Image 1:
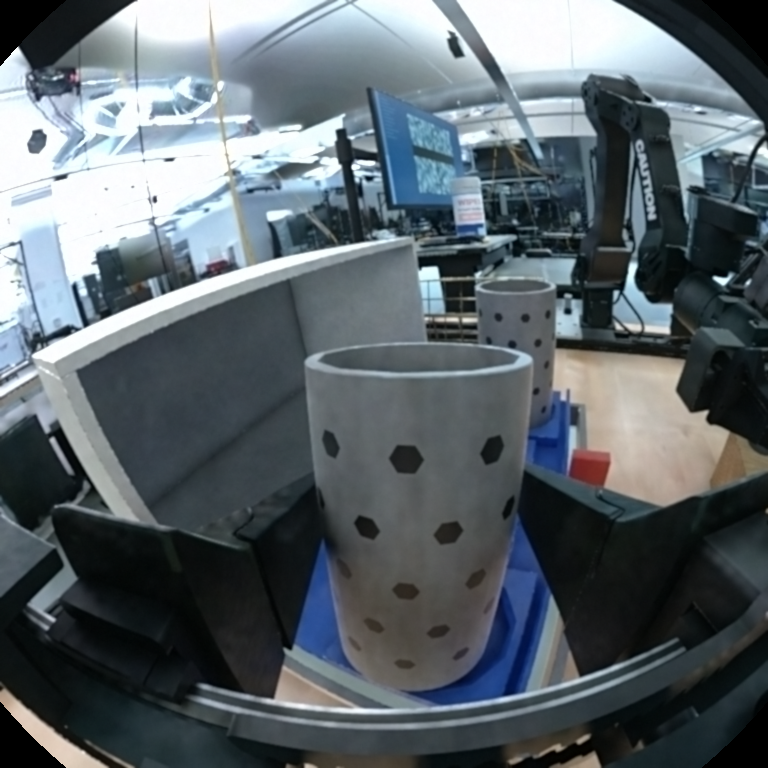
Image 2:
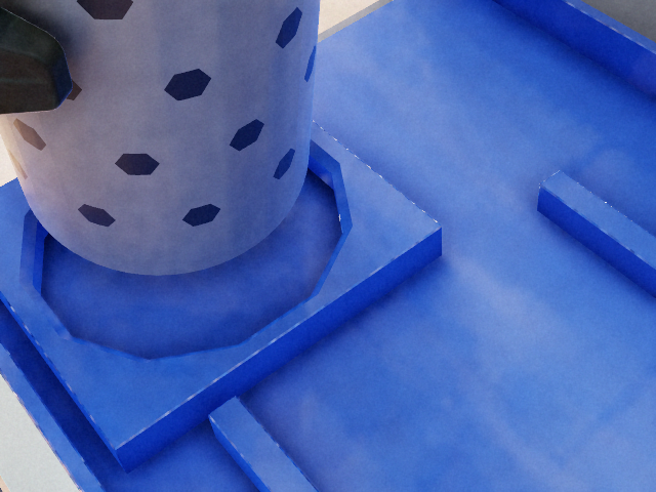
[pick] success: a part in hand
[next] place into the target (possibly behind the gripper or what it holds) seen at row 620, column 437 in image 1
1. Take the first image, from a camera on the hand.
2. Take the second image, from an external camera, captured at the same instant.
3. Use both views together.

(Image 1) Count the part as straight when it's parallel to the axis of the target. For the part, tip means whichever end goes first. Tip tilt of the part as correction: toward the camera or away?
As correction, the tip should be tilted 13° away from the camera.
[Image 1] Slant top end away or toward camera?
toward
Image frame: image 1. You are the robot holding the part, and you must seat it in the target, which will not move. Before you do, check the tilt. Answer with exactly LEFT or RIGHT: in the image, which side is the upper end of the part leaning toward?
RIGHT
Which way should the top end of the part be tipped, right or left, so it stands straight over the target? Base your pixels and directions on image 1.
It should be tipped left.
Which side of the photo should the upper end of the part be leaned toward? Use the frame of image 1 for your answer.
The left.
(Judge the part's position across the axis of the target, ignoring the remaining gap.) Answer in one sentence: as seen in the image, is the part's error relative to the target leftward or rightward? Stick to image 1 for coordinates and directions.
Its error is leftward.
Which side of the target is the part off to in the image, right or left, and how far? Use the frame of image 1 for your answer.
Left, 10.0 mm
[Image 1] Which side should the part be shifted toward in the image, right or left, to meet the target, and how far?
Right, 10.0 mm
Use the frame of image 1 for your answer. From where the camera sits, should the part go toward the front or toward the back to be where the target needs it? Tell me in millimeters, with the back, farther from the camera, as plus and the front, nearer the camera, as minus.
+7.1 mm
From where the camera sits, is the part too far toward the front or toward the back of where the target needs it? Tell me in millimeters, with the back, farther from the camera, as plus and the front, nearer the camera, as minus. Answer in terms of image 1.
-7.1 mm
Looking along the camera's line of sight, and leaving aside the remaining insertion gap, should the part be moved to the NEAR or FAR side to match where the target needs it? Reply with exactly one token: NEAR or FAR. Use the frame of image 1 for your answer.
FAR
